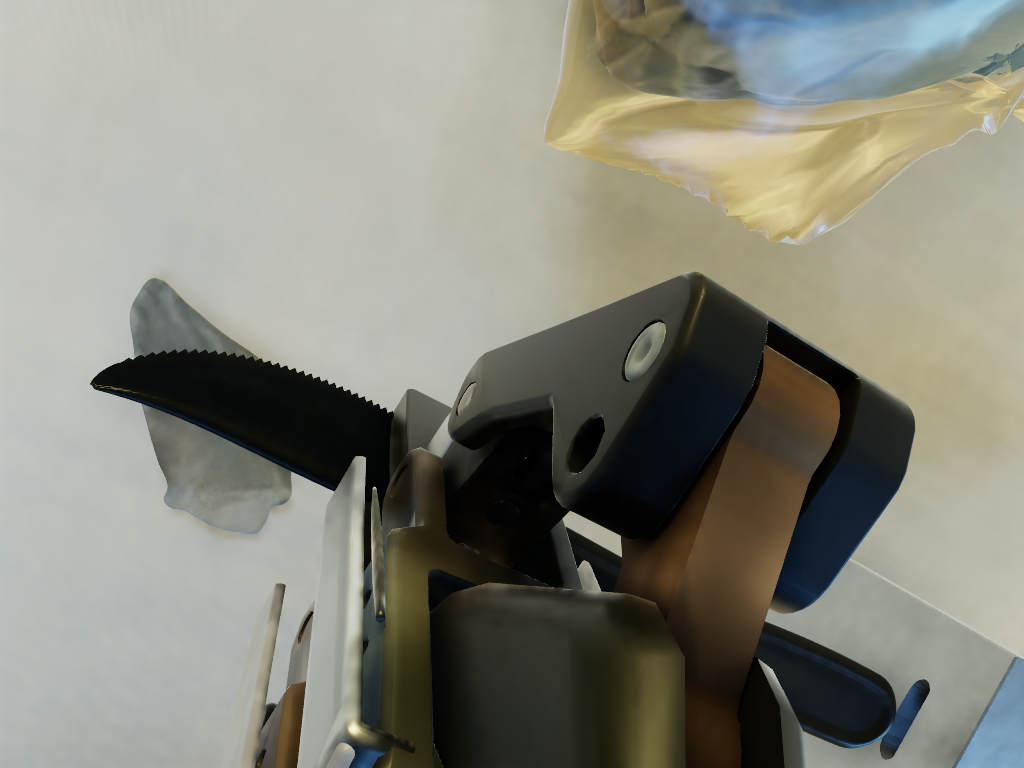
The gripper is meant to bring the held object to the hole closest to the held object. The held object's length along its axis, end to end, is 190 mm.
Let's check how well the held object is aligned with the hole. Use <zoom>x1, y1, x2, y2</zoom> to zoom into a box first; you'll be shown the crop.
<zoom>670, 478, 960, 768</zoom>
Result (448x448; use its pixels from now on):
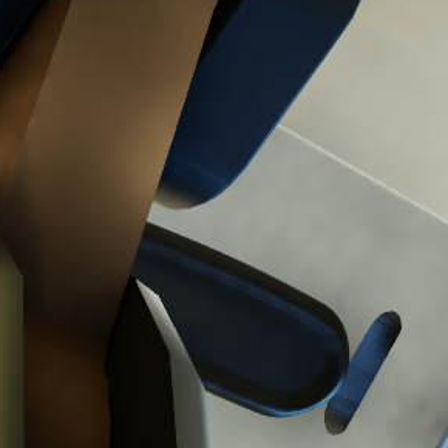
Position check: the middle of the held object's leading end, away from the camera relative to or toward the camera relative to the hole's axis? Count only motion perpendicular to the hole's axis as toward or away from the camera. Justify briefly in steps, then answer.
Leading end at [338, 380], hole at [360, 371]
Gap along the axis ≈ 8.3 mm
Pushed straight in, it lands at [377, 399]
Its miss has a component of 25.6 px toward the camera
Scale that way ≈ 5.26 px/mm
Offset = 25.6 / 5.26 = 4.9 mm
=> Toward
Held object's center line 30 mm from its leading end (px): [188, 306]
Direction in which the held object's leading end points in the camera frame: [0.85, 0.46, 0.25]
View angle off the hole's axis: 45°
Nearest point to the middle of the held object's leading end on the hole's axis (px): [322, 352]
